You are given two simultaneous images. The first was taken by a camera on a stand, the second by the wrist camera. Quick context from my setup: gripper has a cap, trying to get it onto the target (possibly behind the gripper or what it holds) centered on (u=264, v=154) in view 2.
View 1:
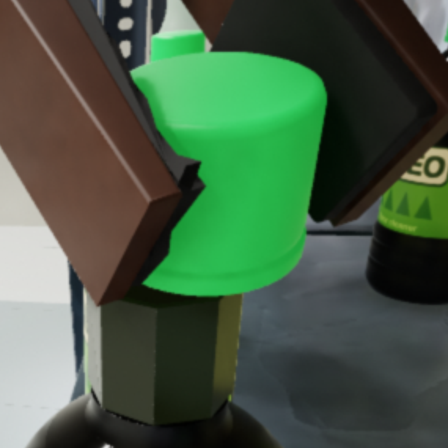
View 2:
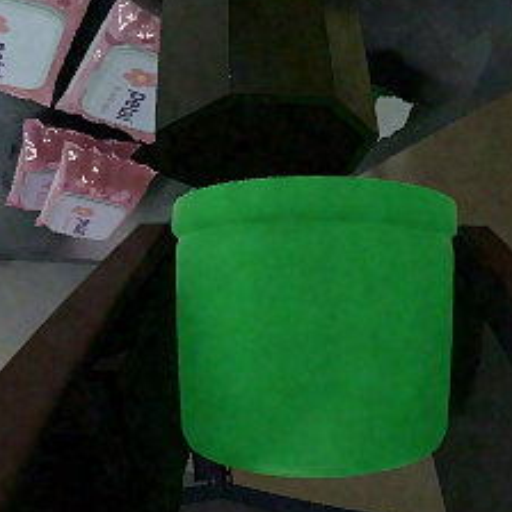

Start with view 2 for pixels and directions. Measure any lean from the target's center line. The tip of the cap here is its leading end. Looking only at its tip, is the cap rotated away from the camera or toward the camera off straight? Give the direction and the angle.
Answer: Toward the camera, 10°

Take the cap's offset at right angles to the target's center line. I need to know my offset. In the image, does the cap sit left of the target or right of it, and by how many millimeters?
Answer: Right of it, 4.8 mm

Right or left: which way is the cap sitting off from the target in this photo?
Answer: right

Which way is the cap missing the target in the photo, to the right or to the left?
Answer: It's missing it to the right.

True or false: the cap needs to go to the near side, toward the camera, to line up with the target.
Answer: True

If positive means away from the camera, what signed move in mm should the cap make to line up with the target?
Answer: -2.3 mm

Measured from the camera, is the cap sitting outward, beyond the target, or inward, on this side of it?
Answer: Outward

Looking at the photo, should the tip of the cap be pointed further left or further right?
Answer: It should be pointed further left.
